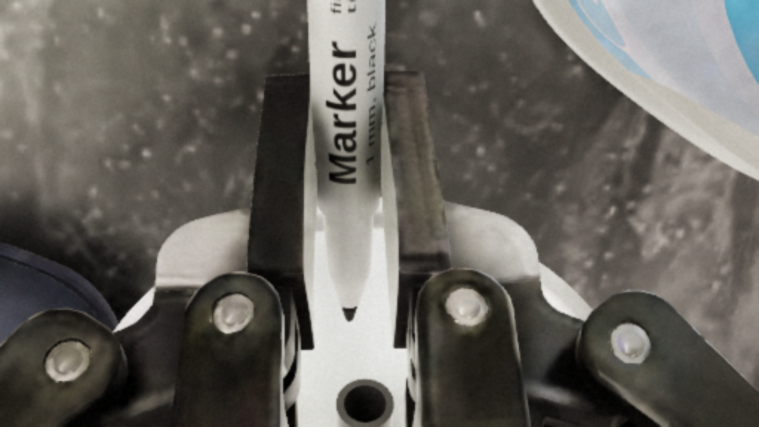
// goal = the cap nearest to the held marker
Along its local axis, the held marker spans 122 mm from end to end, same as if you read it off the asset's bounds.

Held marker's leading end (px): [349, 319]
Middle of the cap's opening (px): [365, 403]
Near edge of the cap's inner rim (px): [364, 422]
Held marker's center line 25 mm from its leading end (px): [348, 237]
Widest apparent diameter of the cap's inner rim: 42 px
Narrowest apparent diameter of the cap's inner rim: 37 px
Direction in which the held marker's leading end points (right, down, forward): [-0.02, 0.68, 0.74]
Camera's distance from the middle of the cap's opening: 19.5 cm
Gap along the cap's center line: 28 mm
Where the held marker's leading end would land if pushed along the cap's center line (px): [349, 395]
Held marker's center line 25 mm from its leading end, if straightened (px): [349, 235]

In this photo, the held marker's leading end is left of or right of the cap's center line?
Left

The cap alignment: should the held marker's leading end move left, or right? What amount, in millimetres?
4 mm right

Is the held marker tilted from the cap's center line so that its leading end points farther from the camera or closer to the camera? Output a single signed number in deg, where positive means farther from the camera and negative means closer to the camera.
1

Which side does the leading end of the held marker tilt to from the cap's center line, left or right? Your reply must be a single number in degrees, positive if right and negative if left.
1

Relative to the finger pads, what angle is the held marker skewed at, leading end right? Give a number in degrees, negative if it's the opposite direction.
-1

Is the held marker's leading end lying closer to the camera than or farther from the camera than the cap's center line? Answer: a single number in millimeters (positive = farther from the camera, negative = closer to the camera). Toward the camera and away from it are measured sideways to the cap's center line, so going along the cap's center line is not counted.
2

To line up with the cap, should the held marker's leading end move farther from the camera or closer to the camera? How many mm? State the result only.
2 mm closer
